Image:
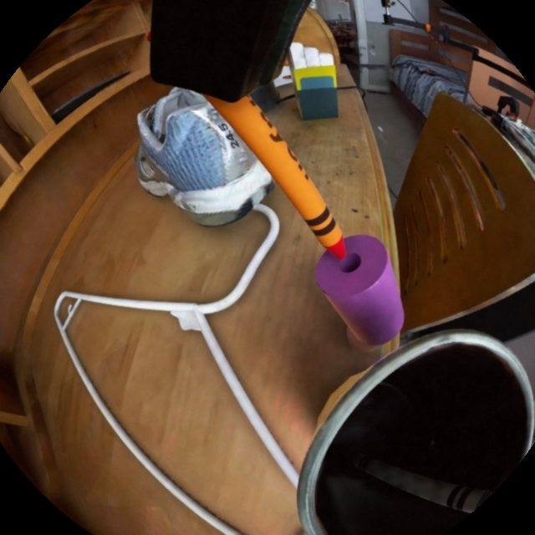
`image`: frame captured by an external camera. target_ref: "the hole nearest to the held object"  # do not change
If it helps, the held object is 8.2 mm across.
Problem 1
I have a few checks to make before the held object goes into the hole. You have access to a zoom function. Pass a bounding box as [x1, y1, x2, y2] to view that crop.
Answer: [280, 170, 400, 290]
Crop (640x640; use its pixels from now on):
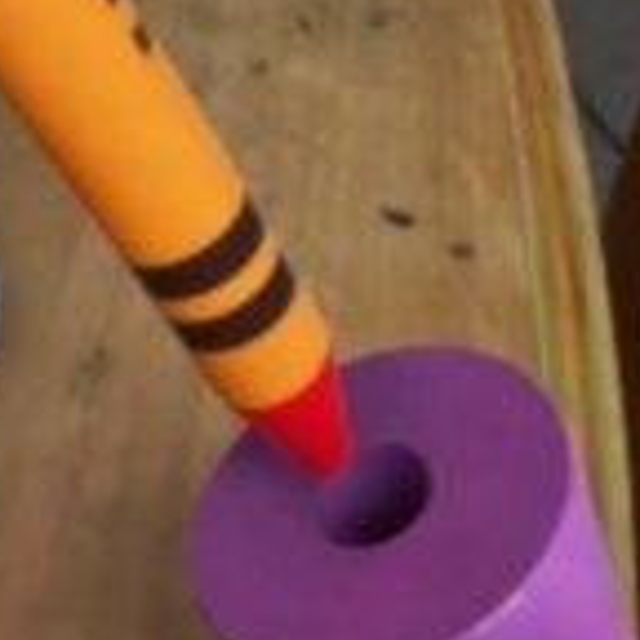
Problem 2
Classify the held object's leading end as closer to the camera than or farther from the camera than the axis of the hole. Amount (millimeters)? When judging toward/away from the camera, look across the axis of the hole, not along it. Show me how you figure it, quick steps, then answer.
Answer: Leading end at (331, 462), hole at (371, 495)
Gap along the axis ≈ 2.4 mm
Pushed straight in, it lands at (343, 484)
Its miss has a component of 23.3 px farther from the camera
Scale that way ≈ 10.12 px/mm
Offset = 23.3 / 10.12 = 2.3 mm
Answer: 2.3 mm farther
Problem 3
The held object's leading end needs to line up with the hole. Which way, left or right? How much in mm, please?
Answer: 1.4 mm right
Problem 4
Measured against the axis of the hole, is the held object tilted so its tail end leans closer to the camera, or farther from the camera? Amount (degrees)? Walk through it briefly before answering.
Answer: Leading end at (331, 462)
30 mm back along its center line: (124, 133)
If it were straight, that would be at (120, 116)
The difference has a component of 15.6 px closer to the camera
At about 7.5 px/mm, that's 15.6 / 7.5 = 2.1 mm
Its tail end leans asin(2.1 / 30) = 4° that way, so its leading end points farther from the camera
Answer: 4 degrees closer
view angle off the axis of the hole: 45 degrees
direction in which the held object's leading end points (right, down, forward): [0.58, 0.55, 0.60]
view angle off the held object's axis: 43 degrees
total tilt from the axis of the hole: 4 degrees
